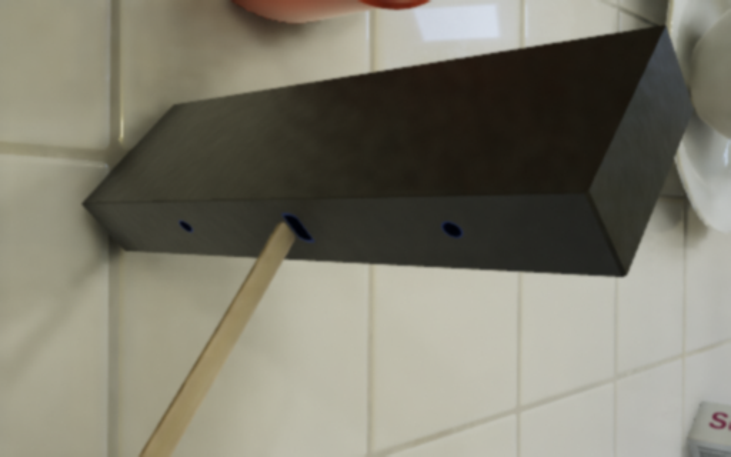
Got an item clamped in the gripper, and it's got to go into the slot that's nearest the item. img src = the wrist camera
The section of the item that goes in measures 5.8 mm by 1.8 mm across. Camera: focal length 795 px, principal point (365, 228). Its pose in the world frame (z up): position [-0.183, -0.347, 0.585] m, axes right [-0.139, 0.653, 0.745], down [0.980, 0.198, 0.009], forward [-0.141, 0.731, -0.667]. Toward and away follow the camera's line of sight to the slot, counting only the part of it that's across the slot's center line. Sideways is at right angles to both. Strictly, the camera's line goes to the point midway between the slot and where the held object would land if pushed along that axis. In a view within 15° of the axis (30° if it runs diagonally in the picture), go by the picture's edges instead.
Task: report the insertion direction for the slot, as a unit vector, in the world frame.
[-0.84, 0.54, 0.00]
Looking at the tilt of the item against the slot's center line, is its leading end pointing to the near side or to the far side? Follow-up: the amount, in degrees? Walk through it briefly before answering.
If it were straight, the item would be seen about 62° from end-on
It's seen about 57° from end-on
Its rear end leans 62 - 57 = 5° to the near side, so its leading end points to the far side
Final answer: 5° to the far side
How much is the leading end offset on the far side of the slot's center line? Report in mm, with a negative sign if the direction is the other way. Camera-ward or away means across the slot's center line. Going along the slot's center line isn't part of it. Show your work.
Leading end at (287, 229), slot at (298, 227)
Gap along the axis ≈ 2.6 mm
Pushed straight in, it lands at (294, 220)
Its miss has a component of 3.4 px to the near side
Scale that way ≈ 2.21 px/mm
Offset = 3.4 / 2.21 = 1.5 mm
Final answer: -1.5
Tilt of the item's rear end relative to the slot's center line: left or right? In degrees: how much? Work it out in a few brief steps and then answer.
Leading end at (287, 229)
50 mm back along its center line: (160, 432)
If it were straight, that would be at (143, 429)
The difference has a component of 15.7 px right
At about 5.64 px/mm, that's 15.7 / 5.64 = 2.8 mm
Its rear end leans asin(2.8 / 50) = 3° that way, so its leading end points left
Final answer: 3° right
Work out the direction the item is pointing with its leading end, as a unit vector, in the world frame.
[-0.84, 0.54, -0.10]
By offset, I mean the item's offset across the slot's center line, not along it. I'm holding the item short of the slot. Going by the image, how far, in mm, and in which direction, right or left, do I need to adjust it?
1.6 mm, right
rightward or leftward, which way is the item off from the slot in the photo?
leftward
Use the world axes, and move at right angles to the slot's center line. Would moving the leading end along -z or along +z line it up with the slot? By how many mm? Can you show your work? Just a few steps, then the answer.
Move right ≈ 1.6 mm, along [0.45, 0.70, 0.56]
Move to the far side ≈ 1.5 mm, along [0.30, 0.47, -0.83]
z: 1.6 × 0.56 + 1.5 × -0.83 = -0.3 mm
Final answer: 0.3 mm -z
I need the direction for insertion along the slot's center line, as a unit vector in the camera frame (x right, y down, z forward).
[0.47, -0.72, 0.51]
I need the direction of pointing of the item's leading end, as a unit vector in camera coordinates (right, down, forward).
[0.39, -0.71, 0.58]
